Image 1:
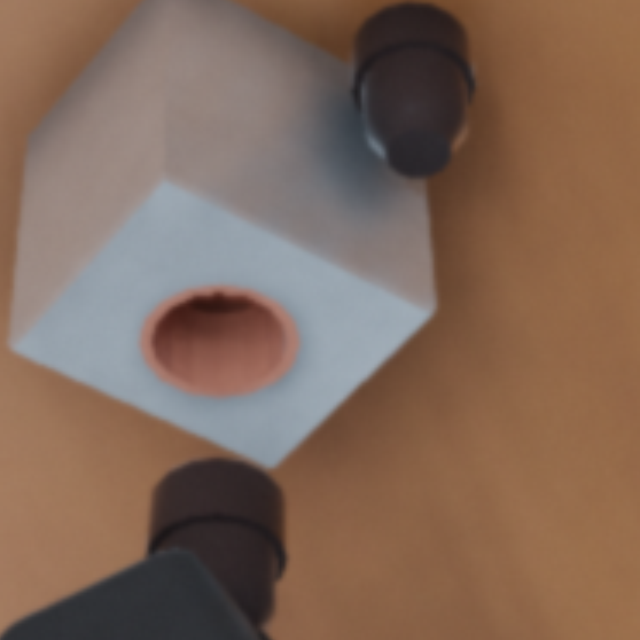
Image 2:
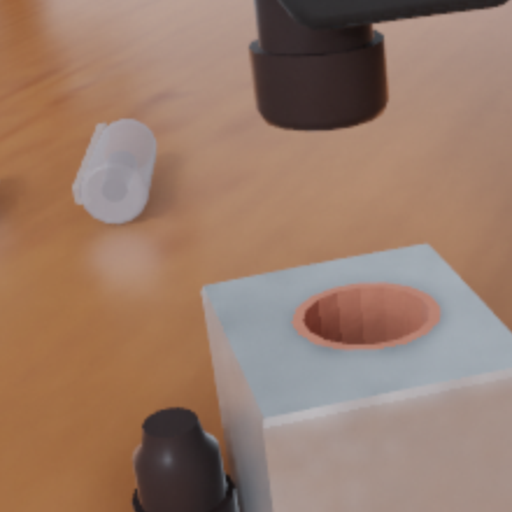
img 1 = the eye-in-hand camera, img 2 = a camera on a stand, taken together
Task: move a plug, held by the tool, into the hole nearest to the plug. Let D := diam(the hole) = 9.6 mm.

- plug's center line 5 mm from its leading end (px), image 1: (216, 552)
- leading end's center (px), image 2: (324, 118)
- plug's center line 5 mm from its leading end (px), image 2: (317, 48)
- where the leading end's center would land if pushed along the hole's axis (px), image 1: (219, 317)
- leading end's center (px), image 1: (217, 493)
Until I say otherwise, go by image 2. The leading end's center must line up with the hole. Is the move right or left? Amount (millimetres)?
right, 2 mm
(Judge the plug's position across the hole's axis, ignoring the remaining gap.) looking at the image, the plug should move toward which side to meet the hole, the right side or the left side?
the right side
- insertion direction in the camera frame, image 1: [-0.03, -0.68, 0.74]
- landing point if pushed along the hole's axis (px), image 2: (345, 327)
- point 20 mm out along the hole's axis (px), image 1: (218, 559)
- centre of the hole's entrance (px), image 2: (366, 314)
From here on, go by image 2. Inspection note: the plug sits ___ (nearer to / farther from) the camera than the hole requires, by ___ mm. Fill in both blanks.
Nearer to, 2 mm
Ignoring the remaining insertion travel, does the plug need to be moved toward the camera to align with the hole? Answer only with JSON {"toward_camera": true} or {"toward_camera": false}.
{"toward_camera": false}
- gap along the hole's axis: 16 mm
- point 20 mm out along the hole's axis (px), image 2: (341, 60)
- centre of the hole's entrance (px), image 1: (219, 342)
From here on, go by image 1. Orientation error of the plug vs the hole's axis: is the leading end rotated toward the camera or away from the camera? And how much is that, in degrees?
toward, 1 degree
